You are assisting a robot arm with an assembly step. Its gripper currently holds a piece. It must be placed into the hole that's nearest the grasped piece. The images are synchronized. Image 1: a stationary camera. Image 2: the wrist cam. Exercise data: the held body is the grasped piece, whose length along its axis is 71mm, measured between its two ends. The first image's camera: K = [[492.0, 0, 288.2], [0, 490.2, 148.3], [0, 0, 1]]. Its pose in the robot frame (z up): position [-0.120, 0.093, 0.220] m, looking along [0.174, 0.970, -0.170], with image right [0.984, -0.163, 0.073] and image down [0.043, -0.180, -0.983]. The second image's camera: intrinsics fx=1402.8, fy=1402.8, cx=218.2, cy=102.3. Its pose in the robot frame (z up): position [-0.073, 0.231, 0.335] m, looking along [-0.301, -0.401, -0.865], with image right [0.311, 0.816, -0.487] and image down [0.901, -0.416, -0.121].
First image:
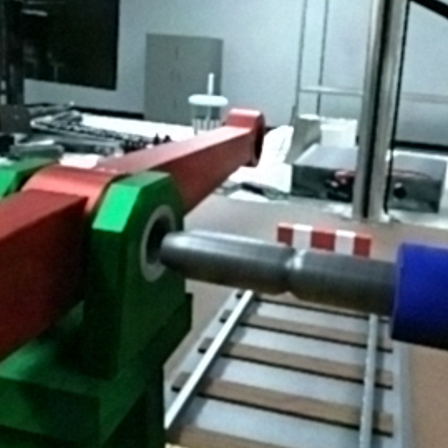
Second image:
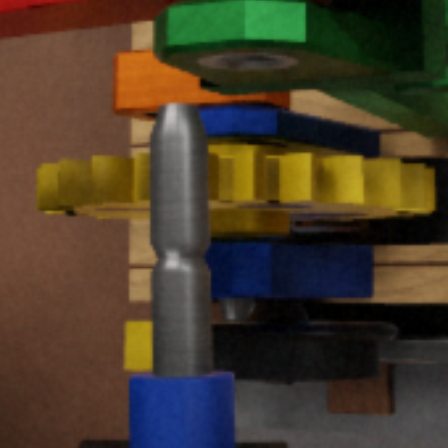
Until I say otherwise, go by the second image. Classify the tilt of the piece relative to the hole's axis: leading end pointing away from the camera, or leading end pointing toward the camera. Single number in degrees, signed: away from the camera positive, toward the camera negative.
-1
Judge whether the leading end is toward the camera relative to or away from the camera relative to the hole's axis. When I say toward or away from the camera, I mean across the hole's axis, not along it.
Away
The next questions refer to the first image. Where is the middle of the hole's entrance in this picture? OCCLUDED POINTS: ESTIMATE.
(158, 242)
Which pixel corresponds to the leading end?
(166, 249)
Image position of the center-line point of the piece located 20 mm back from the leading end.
(307, 274)
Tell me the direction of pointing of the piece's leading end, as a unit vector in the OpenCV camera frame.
[-0.98, -0.13, 0.17]
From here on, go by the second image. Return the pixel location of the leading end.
(178, 105)
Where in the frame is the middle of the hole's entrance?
(247, 60)
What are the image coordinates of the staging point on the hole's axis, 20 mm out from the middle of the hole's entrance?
(248, 230)
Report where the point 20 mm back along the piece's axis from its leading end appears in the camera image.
(180, 275)
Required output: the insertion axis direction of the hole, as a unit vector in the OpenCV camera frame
[0.00, -0.99, 0.13]
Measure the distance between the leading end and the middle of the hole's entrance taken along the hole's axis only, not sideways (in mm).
5.1 mm
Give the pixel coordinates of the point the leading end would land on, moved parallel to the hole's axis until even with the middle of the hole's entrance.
(178, 63)
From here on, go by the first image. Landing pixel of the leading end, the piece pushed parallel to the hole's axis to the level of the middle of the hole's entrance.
(133, 243)
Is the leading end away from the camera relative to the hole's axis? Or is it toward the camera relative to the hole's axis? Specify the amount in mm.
Toward, 8.3 mm
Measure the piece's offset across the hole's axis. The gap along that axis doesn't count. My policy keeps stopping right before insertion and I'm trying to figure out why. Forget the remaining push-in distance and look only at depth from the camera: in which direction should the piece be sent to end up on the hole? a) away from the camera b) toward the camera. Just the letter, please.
a
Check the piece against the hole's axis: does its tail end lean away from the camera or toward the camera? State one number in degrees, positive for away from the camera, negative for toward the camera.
1
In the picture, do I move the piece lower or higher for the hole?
Move it higher in the picture.
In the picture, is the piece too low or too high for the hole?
It's too low in the picture.
